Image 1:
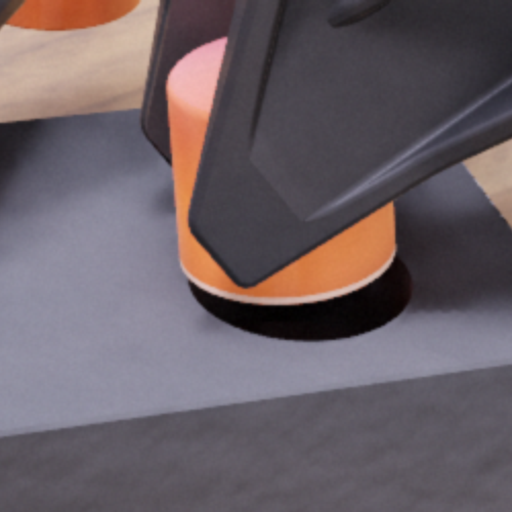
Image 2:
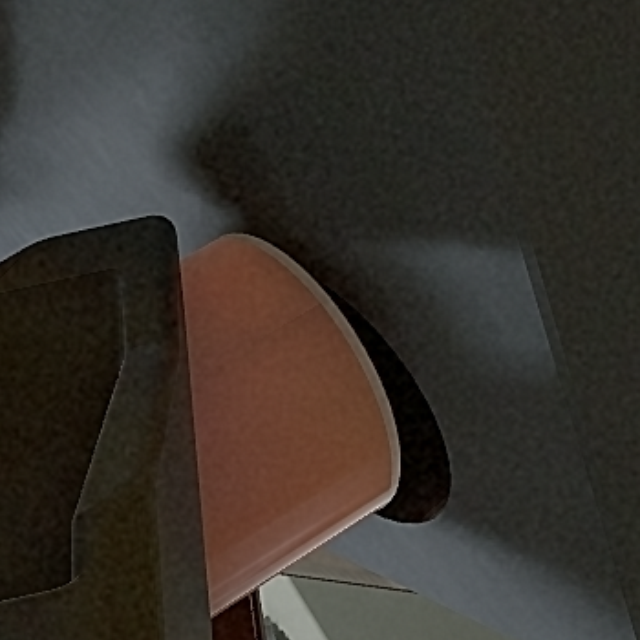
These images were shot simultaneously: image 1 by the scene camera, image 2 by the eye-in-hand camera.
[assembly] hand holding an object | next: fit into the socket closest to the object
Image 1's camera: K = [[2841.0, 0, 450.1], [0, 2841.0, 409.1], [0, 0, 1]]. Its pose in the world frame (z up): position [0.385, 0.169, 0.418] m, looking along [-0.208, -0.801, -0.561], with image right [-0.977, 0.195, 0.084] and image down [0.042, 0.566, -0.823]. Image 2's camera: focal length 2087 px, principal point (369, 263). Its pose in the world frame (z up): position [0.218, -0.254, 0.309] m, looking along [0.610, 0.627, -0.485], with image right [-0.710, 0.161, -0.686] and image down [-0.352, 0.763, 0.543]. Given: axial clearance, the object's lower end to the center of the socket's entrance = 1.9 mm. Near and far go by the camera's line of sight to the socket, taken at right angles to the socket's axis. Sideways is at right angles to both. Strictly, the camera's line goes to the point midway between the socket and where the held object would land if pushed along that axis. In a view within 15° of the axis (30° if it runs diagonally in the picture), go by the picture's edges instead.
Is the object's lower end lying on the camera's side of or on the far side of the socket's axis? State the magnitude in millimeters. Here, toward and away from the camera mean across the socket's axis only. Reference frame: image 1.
far side, 3.1 mm
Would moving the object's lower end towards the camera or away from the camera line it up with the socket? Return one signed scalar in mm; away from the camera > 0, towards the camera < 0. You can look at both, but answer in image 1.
-3.1
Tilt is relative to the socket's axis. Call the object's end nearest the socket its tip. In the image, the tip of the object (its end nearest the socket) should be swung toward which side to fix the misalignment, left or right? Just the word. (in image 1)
left
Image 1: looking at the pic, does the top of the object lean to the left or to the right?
left
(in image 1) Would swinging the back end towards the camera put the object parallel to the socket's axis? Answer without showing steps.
yes
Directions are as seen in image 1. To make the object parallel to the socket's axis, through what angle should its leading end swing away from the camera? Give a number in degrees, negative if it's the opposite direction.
+3
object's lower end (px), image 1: (287, 253)
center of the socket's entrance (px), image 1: (300, 279)
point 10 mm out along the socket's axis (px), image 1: (304, 211)
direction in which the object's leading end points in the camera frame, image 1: [0.03, 0.85, 0.52]
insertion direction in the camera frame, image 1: [-0.08, 0.82, 0.56]
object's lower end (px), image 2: (299, 373)
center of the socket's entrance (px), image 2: (330, 393)
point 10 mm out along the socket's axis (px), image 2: (249, 460)
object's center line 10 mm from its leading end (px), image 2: (207, 428)
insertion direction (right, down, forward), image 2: [0.69, -0.54, 0.48]
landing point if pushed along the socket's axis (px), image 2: (314, 360)
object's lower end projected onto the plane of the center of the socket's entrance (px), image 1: (287, 266)
